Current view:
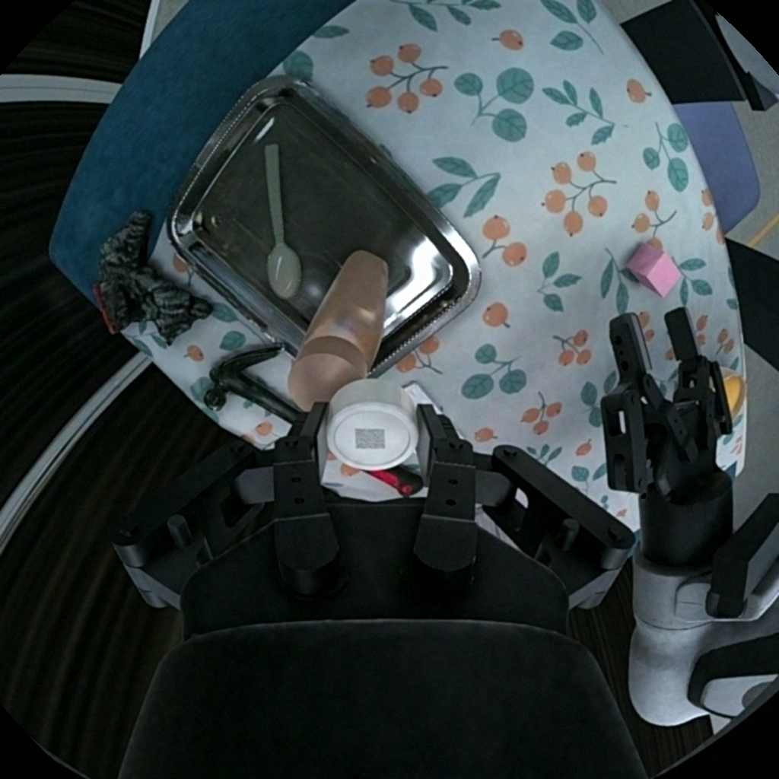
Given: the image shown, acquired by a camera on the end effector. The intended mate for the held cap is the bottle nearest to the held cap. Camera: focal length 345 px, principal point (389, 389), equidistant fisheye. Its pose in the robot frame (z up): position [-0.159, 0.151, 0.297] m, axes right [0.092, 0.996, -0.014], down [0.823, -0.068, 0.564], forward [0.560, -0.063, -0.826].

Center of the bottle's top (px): (325, 388)
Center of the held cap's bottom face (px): (372, 414)
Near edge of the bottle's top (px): (330, 354)
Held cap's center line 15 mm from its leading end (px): (372, 436)
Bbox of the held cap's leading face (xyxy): [328, 378, 415, 445]
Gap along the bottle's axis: 3.6 mm
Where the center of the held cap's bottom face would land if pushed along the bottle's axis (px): (372, 409)
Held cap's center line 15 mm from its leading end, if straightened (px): (370, 435)

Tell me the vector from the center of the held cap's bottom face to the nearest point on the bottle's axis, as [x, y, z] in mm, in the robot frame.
[-14.3, -20.5, 0.0]

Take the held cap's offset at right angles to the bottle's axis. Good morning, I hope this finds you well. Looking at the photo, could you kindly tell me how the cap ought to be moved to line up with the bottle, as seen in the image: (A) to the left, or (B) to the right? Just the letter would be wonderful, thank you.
A

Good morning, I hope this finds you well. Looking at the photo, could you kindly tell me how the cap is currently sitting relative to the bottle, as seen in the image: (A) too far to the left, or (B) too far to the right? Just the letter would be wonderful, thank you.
B

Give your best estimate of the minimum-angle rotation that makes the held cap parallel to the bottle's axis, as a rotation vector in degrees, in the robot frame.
[3, -2, 0]

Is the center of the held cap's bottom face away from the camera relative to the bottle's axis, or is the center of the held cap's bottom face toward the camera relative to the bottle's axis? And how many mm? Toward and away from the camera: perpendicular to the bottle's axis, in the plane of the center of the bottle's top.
Away, 7.4 mm

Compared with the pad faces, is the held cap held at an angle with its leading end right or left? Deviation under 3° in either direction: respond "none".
none

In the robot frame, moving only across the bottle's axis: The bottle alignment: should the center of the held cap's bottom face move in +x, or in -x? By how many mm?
-x, 14.3 mm

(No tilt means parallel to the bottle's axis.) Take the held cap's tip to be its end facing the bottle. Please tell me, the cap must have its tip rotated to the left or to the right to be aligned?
To the right.

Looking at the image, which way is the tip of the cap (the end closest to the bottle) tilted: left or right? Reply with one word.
left

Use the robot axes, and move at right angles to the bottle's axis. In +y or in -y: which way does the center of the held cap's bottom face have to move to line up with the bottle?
-y
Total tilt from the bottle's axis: 3°
